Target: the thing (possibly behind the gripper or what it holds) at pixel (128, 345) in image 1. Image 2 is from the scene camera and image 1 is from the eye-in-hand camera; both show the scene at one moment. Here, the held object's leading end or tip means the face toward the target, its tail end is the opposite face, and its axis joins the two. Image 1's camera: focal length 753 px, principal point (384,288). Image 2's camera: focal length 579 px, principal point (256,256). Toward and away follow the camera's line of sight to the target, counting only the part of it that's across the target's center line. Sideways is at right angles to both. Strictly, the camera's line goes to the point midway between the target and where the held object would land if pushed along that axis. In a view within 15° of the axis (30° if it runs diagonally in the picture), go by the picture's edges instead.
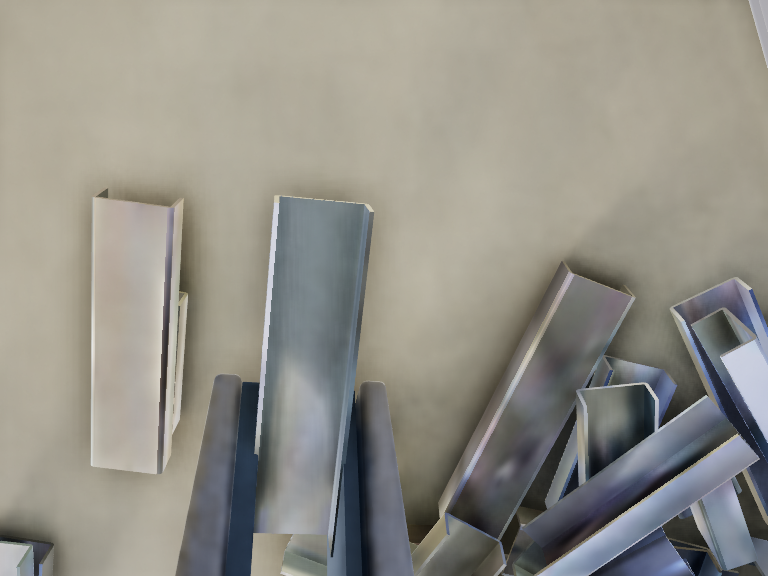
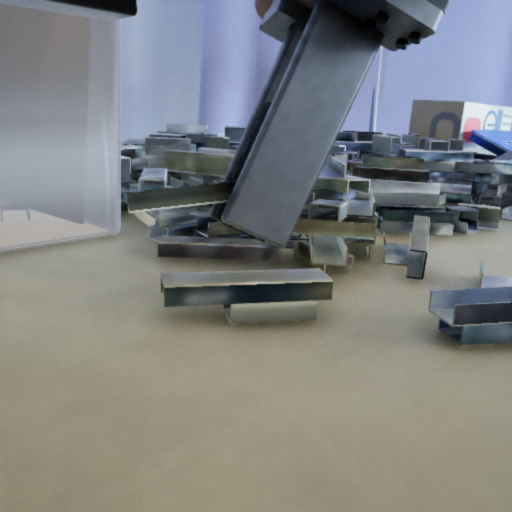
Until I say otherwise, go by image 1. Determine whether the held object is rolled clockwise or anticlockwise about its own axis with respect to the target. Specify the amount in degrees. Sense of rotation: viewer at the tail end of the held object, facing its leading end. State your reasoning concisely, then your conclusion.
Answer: Across its leading end, its midline runs from (260,373) to (349,378)
Matched to the target, that would run from (260,372) to (349,378)
So it's rolled about 1° anticlockwise
So: 1° anticlockwise
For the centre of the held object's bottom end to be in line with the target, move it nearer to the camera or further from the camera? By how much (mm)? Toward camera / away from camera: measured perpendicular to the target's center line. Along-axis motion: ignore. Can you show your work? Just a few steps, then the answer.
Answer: Image 1: leading end at (305,375), target at (128,345)
Image 2: leading end at (206,203), target at (246,275)
Let g be the gap along the axis, d the offset away from image 1's camera, and s the offset to the right in image 1
s ≈ 25.8 mm
In image 1 it looks -9.8 mm out along the axis: 0.52 g + 0.84 d - 0.16 s = -9.8
In image 2 it looks 23.3 mm out along the axis: 0.96 g - 0.03 d + 0.29 s = 23.3
Solving: g = 16.0 mm, d = -16.6 mm
So: 16.6 mm further
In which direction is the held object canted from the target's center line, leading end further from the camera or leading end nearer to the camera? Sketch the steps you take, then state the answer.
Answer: Leading end at (305,375)
10 mm back along its center line: (308,405)
If it were straight, that would be at (297,411)
The difference has a component of 9.8 px nearer to the camera
At about 6.84 px/mm, that's 9.8 / 6.84 = 1.4 mm
Its tail end leans asin(1.4 / 10) = 8° that way, so its leading end points further from the camera
So: further
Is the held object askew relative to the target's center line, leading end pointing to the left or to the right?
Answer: left
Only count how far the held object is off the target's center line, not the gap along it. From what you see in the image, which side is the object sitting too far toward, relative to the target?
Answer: The right
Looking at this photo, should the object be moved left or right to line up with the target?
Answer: It should be moved left.
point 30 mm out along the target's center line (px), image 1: (53,448)
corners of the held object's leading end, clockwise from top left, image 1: (274,194), (368,203), (331,532), (247,530)
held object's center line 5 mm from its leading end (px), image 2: (205,188)
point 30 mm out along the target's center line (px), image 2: (250,172)
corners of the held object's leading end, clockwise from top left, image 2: (128,211), (275,194), (285,195), (129,213)
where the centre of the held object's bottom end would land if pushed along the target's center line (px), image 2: (206,250)
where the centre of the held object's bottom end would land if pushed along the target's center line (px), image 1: (314,328)
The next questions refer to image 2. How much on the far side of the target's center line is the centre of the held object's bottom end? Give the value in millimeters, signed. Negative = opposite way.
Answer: 27.9
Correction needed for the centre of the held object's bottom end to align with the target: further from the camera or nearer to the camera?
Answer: nearer
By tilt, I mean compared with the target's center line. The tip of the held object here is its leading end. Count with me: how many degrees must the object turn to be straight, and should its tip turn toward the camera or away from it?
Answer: 6 degrees, away from the camera.
